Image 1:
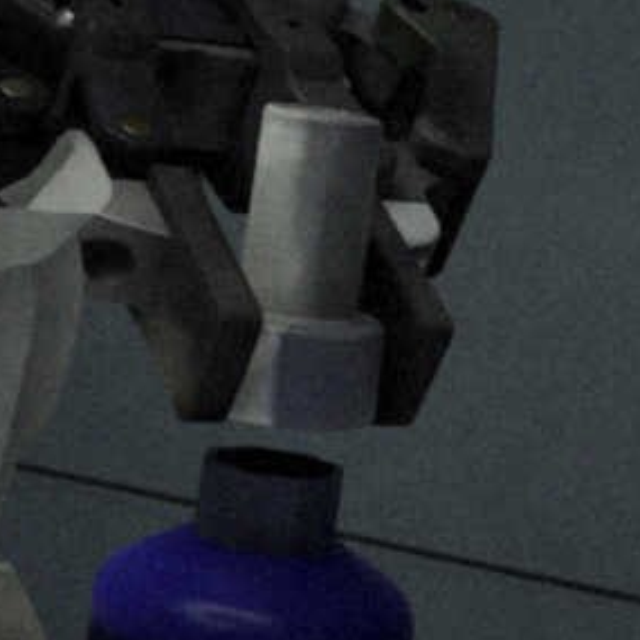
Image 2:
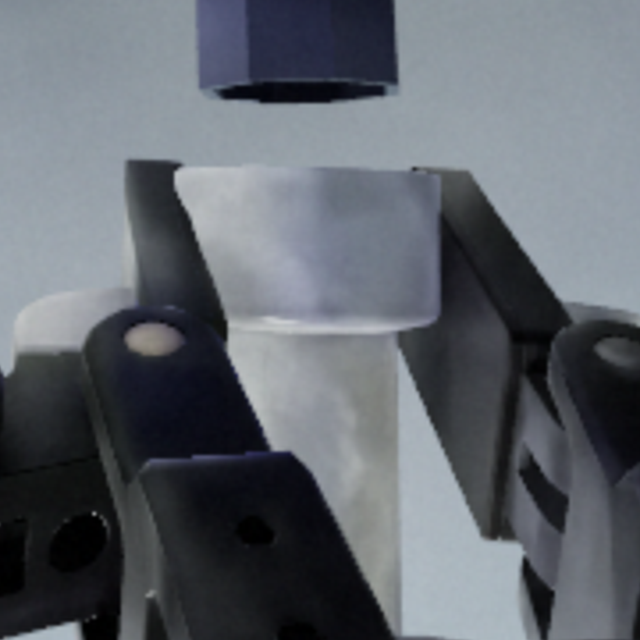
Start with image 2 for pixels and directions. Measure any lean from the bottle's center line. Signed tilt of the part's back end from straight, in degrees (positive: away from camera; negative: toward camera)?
+2°

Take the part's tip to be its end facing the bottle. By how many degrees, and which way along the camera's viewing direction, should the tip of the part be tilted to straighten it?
2° away from the camera
